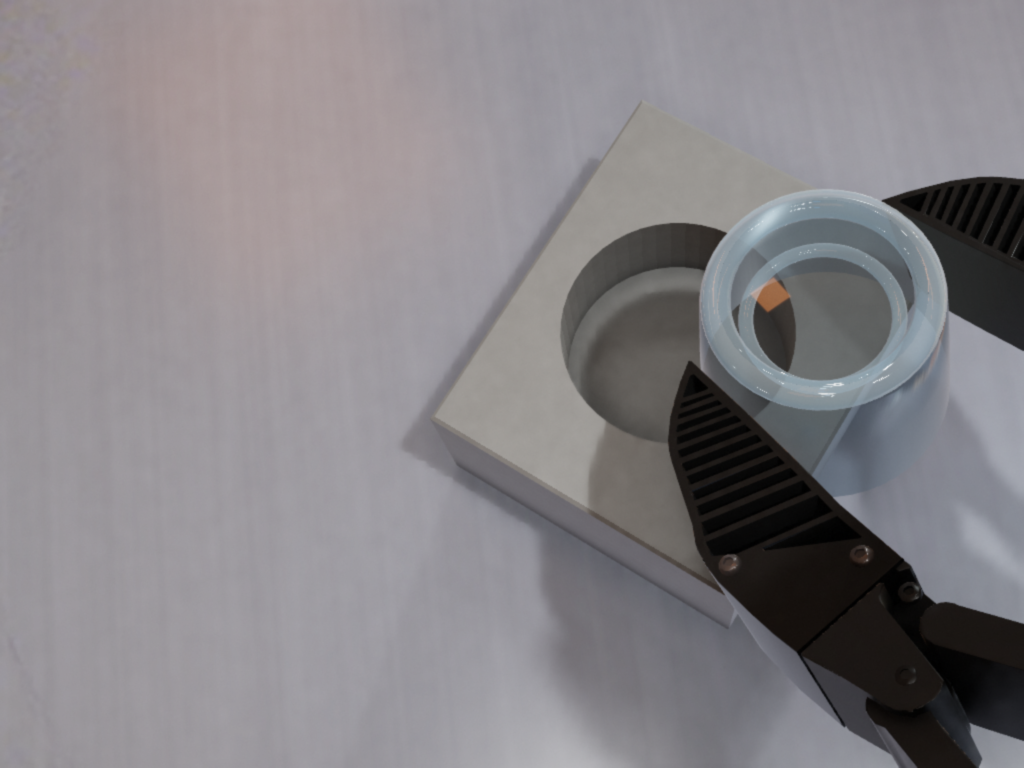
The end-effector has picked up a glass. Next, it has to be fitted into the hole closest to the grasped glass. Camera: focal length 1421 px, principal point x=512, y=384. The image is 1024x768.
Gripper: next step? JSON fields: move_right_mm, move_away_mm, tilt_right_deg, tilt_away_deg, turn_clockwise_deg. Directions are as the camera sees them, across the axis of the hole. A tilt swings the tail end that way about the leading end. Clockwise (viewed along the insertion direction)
{"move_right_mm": -32.1, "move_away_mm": 10.0, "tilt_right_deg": 7, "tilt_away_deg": -3, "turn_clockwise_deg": 0}

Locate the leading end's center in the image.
x=823, y=381

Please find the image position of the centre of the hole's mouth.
x=677, y=330

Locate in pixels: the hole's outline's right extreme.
x=794, y=349

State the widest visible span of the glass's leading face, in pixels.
248

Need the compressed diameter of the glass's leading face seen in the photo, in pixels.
224

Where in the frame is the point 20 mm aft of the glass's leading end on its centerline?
x=822, y=343

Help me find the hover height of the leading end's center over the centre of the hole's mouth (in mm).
11.7

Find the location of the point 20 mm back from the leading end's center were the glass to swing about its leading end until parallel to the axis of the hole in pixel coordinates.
x=834, y=350

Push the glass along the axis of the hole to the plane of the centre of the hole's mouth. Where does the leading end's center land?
x=817, y=397
